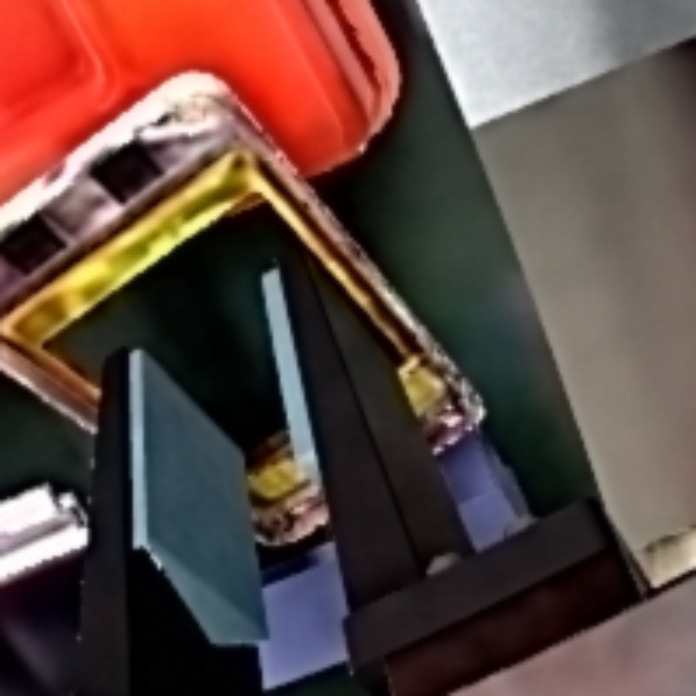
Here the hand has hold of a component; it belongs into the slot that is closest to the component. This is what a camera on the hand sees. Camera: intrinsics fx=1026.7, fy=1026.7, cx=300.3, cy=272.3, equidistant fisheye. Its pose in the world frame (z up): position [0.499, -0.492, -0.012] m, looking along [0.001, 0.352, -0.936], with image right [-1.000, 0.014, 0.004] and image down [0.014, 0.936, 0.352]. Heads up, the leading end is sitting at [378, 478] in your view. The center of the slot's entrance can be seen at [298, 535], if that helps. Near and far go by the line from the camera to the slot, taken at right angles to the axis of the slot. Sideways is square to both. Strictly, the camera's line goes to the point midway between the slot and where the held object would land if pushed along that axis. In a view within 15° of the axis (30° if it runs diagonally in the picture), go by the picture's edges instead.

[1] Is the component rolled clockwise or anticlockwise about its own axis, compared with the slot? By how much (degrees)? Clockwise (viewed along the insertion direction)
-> anticlockwise, 7°
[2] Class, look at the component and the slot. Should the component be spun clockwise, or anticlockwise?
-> clockwise
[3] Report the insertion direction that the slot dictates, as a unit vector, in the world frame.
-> [-0.41, 0.82, -0.41]
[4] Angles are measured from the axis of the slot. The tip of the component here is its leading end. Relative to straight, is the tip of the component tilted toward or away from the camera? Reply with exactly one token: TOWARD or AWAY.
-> AWAY
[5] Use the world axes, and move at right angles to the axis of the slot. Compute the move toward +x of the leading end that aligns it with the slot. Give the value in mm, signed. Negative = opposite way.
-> 19.4
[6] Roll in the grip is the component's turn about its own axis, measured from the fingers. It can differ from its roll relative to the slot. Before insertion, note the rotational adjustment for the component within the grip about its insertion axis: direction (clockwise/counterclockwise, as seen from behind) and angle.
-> Clockwise, 6°
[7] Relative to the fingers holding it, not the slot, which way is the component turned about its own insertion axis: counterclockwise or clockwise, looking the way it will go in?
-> Counterclockwise
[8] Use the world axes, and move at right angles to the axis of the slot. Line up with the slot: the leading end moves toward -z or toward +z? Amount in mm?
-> -z, 1.7 mm
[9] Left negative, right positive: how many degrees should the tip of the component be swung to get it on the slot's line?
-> -6°
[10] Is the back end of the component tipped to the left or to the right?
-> left
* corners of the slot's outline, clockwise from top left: [182, 564], [412, 465], [424, 501], [187, 600]
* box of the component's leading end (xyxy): [281, 408, 481, 546]
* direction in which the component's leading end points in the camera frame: [0.48, 0.52, 0.70]
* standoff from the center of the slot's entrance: 10.0 mm
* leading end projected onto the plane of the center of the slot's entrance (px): [396, 501]
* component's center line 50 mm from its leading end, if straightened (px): [259, 324]
